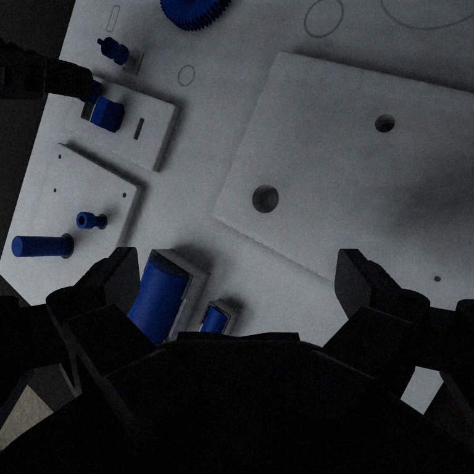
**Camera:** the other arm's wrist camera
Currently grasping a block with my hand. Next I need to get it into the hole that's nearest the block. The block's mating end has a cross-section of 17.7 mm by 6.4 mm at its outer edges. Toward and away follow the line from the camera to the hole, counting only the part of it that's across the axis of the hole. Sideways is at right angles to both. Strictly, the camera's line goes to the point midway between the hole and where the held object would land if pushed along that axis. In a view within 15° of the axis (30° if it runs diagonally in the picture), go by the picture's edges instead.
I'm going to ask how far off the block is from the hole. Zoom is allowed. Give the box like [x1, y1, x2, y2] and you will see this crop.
[40, 40, 140, 140]
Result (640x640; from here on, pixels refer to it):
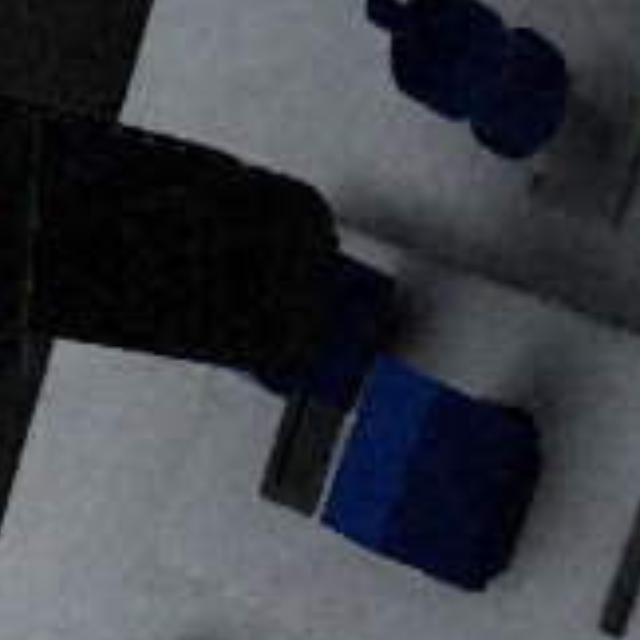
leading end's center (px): (360, 340)
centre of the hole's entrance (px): (311, 420)
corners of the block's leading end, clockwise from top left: (368, 266), (397, 278), (351, 415), (323, 401)
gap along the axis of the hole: 2 mm
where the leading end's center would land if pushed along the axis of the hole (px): (376, 348)
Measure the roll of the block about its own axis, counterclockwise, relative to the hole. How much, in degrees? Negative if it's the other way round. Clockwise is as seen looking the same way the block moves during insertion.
-1
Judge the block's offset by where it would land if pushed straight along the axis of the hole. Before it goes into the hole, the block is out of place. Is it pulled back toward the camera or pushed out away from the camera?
Pulled back
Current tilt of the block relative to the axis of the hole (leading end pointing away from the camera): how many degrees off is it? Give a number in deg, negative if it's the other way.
-1
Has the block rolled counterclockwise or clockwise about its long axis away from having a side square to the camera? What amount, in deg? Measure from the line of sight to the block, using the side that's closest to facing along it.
0°
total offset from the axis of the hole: 14 mm
